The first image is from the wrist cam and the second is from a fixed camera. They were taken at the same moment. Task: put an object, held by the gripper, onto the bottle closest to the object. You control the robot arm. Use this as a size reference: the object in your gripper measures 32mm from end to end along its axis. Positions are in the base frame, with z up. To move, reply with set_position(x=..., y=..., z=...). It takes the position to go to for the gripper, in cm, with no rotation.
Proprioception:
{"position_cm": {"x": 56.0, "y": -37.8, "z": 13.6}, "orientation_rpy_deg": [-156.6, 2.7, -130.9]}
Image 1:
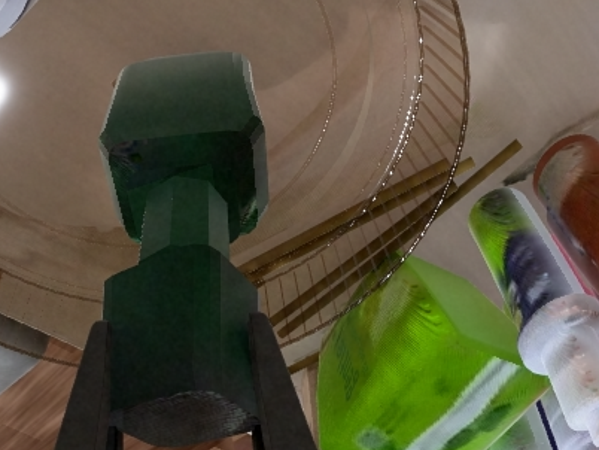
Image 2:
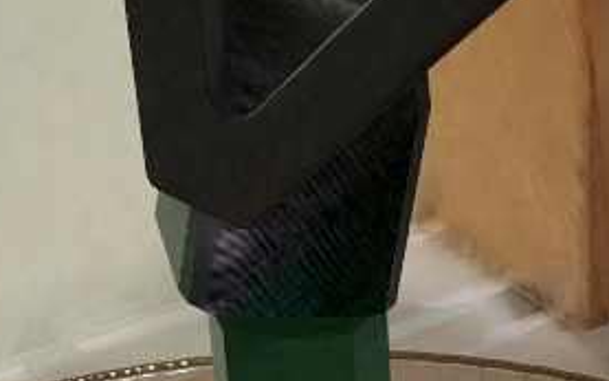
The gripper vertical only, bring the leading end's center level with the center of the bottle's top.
set_position(x=56.0, y=-37.8, z=12.9)
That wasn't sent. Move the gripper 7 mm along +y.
set_position(x=56.0, y=-37.1, z=13.6)
